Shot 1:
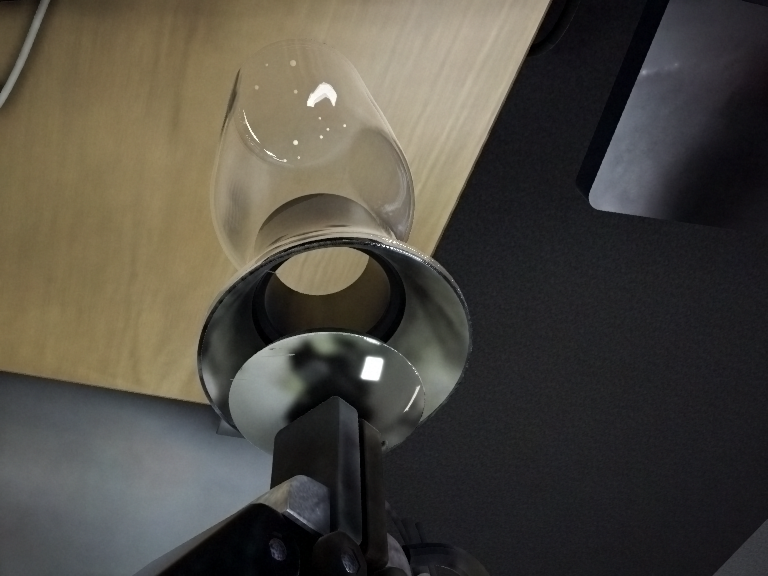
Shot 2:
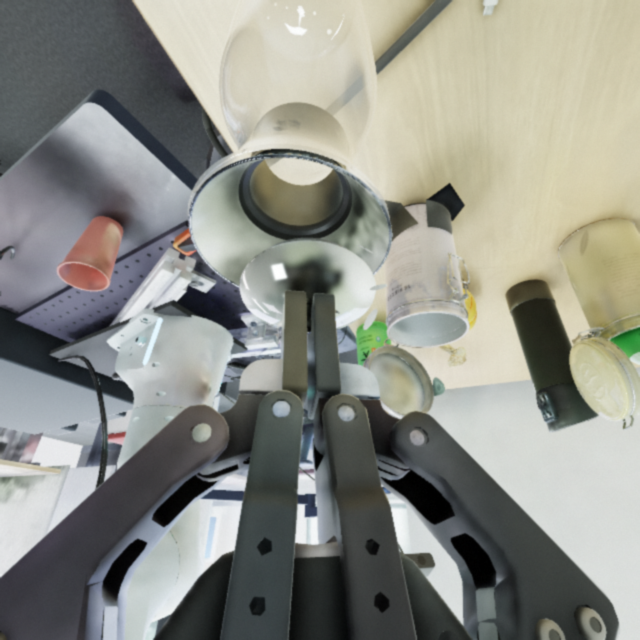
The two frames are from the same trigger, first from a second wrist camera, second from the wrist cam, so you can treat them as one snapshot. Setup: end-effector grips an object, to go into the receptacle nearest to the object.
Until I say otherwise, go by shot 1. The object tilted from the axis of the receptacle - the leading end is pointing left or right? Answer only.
right

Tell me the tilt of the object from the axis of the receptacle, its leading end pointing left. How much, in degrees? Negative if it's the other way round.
-6

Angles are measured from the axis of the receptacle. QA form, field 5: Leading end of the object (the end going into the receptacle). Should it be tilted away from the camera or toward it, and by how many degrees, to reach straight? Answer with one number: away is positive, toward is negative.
4°

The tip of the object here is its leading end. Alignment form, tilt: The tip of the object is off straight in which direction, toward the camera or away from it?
The tip is off straight by 4° toward the camera.

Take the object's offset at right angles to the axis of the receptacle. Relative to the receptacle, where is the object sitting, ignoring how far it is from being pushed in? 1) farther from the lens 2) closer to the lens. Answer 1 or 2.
2
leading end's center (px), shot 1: (328, 385)
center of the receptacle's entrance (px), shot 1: (340, 360)
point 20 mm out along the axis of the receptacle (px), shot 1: (348, 406)
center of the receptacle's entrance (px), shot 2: (290, 244)
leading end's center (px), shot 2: (308, 280)
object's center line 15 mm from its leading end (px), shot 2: (307, 310)
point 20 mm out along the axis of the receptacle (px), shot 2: (287, 282)
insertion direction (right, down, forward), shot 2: [0.01, -0.85, 0.52]
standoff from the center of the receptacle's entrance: 17.7 mm
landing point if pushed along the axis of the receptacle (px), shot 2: (309, 246)
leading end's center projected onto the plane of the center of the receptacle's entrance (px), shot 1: (322, 345)

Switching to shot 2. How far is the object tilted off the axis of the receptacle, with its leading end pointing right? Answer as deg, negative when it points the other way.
-1
